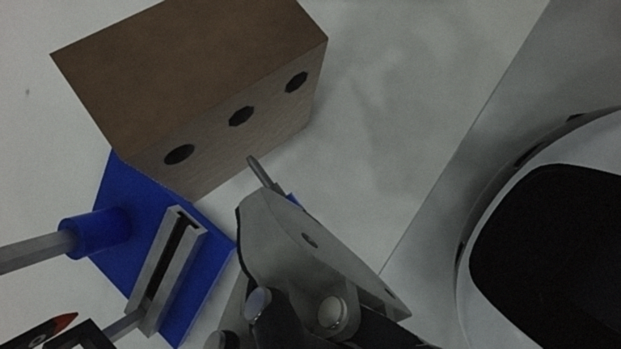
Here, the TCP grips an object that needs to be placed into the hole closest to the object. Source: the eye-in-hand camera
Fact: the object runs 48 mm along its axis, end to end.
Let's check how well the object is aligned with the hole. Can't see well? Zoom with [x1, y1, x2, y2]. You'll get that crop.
[160, 90, 290, 220]
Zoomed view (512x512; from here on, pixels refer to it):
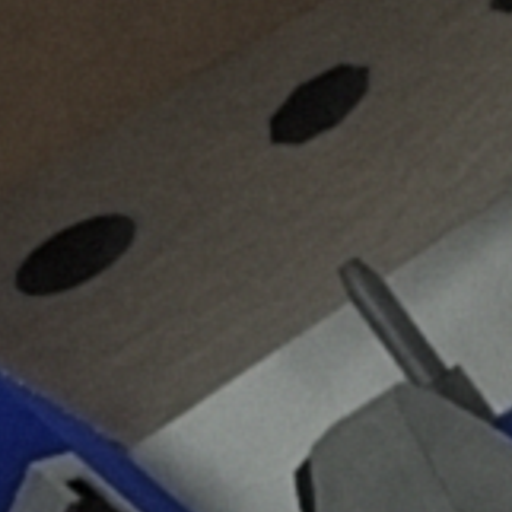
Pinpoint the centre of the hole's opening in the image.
(320, 105)
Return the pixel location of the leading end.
(347, 263)
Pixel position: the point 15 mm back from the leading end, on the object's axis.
(433, 381)
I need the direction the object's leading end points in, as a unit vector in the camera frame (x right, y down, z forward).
[-0.59, -0.81, -0.03]
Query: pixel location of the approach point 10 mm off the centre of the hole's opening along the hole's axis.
(373, 175)
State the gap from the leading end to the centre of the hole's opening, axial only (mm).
17.3 mm
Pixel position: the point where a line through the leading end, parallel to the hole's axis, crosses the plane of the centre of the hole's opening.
(251, 136)
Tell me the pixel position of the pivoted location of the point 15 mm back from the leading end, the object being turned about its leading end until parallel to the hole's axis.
(433, 377)
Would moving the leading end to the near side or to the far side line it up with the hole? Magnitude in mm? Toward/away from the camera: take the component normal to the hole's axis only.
far side, 3.5 mm
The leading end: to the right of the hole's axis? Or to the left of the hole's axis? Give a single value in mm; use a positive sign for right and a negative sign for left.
-7.8
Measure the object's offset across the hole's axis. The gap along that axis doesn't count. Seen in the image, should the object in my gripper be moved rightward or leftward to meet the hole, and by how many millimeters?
Rightward, 7.8 mm
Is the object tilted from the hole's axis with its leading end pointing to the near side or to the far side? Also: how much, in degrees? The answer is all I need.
near side, 10 deg
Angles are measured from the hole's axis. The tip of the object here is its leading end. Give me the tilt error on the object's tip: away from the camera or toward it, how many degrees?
Toward the camera, 10°
